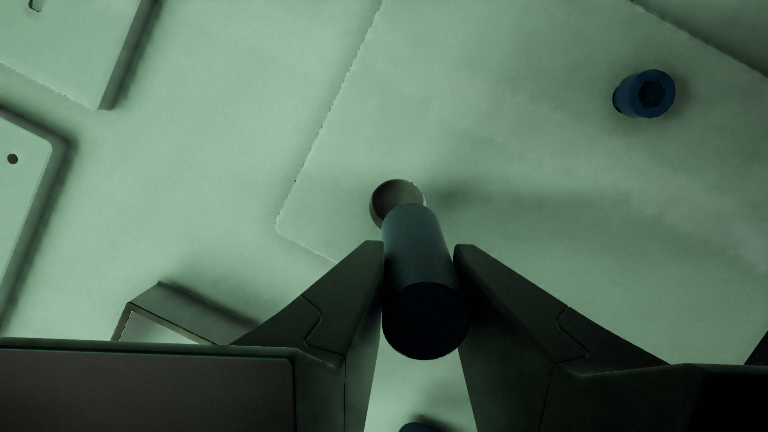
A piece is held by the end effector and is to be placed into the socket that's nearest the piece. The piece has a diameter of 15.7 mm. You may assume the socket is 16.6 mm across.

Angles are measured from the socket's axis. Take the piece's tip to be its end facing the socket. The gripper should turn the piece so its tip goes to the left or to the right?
So the tip goes to the right.
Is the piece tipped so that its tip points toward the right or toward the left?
Its tip points toward the left.
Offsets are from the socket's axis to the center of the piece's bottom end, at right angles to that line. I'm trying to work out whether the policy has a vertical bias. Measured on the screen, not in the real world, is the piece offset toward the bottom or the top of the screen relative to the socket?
Bottom
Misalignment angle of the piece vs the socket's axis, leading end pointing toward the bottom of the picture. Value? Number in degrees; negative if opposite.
-8
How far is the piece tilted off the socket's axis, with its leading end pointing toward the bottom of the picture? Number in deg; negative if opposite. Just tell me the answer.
-8
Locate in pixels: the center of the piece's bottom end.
(410, 230)
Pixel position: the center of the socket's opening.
(397, 207)
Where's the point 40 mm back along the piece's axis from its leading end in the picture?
(422, 299)
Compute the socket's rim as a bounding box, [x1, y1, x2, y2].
[369, 179, 425, 234]
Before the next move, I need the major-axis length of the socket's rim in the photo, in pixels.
56 px
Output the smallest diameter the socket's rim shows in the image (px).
54 px
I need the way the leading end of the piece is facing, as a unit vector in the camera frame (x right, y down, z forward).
[-0.01, -0.31, 0.95]
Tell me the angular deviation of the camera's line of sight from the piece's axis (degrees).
20 degrees
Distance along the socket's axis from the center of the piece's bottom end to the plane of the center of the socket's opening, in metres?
Hard to tell from nearly end-on: about 0.0130 to 0.0300 m. A look from the side would settle it.
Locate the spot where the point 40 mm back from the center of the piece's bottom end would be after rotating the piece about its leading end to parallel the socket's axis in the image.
(414, 273)
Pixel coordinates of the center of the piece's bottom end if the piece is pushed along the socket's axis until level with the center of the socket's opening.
(409, 218)
